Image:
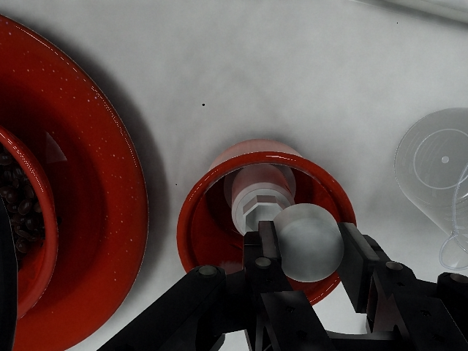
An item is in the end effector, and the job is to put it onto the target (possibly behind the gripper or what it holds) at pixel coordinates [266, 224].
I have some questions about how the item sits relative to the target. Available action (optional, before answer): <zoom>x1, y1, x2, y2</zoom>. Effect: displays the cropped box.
<zoom>210, 130, 370, 290</zoom>
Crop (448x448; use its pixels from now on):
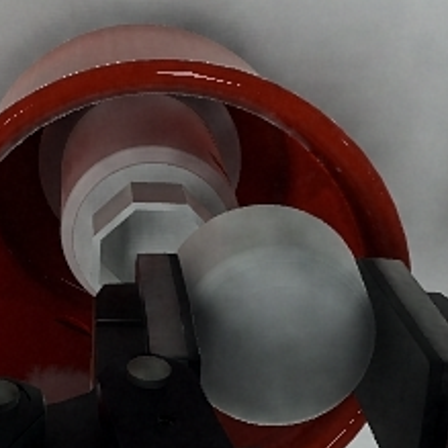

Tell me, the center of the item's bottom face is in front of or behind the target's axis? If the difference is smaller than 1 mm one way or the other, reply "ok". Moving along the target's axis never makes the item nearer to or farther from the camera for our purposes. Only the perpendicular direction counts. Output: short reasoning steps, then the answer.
Leading end at (261, 297), target at (158, 264)
Gap along the axis ≈ 28.0 mm
Pushed straight on, it lands at (237, 234)
Its miss has a component of 9.3 px toward the viewer
Scale that way ≈ 4.92 px/mm
Offset = 9.3 / 4.92 = 1.9 mm
=> in front

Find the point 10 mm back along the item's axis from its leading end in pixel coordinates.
(272, 326)

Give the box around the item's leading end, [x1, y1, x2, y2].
[162, 204, 360, 385]

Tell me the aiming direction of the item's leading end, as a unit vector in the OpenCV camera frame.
[0.02, -0.28, 0.96]

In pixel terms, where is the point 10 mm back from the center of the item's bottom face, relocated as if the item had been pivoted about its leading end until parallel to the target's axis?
(272, 325)
